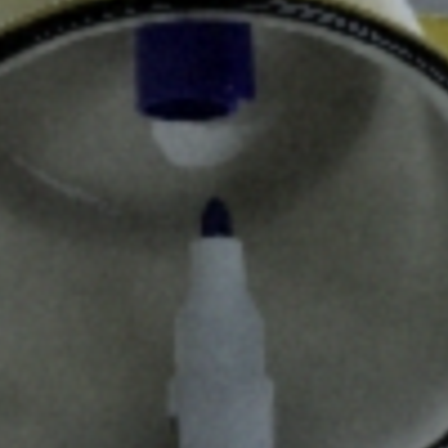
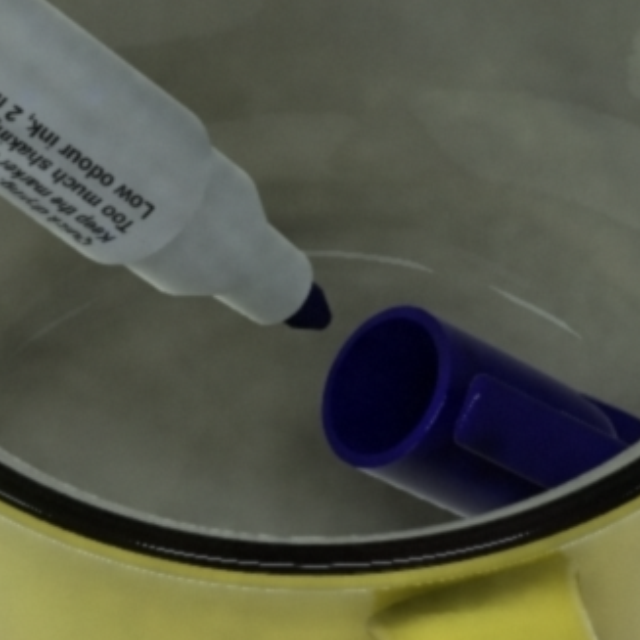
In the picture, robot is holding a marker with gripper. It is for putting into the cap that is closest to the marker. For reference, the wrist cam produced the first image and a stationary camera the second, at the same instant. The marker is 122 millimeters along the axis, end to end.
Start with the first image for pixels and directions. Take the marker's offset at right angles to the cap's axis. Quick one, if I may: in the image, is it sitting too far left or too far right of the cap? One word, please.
right
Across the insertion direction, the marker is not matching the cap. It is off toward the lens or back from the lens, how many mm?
Toward the lens, 6 mm.
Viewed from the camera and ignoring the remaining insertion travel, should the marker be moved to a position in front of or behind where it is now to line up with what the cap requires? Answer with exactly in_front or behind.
behind
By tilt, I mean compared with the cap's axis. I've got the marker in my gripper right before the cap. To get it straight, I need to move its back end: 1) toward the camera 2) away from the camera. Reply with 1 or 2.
2
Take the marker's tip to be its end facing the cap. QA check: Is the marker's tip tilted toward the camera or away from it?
The tip is tilted 9° away from the camera.
